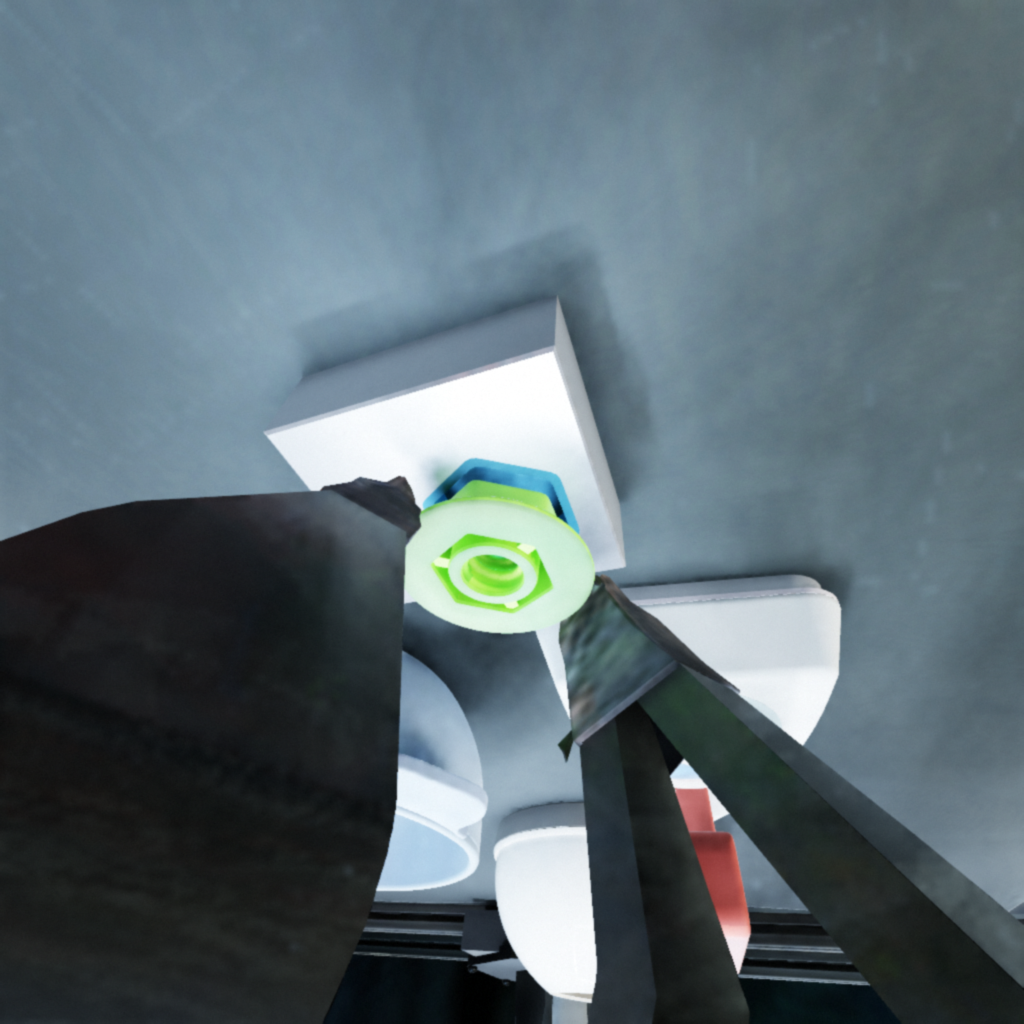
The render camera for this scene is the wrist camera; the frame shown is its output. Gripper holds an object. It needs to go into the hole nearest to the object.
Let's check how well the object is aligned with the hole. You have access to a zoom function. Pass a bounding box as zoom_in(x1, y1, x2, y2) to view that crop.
zoom_in(370, 440, 640, 710)
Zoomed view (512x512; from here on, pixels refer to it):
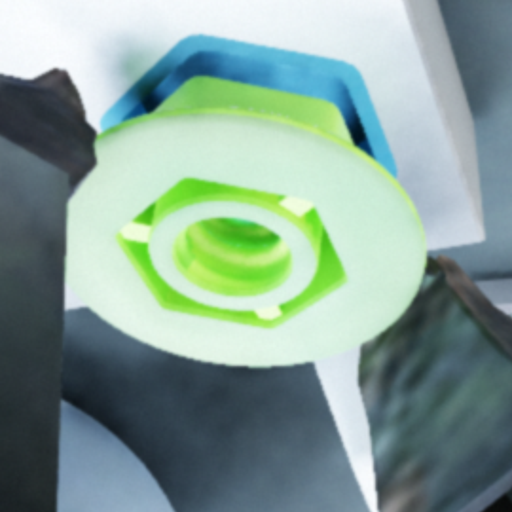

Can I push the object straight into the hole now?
Yes. It's lined up and straight, so push it straight in.

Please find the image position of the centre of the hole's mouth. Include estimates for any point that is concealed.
[249, 149]

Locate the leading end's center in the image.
[246, 170]

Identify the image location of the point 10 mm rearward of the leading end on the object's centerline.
[234, 243]

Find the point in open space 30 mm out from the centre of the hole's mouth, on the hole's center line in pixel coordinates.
[216, 397]

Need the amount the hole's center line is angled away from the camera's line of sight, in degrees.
44.9°

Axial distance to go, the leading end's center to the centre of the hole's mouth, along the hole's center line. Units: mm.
2.9 mm

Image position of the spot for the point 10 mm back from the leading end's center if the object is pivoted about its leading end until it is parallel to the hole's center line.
[236, 244]

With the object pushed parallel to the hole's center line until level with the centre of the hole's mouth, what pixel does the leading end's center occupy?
[248, 151]
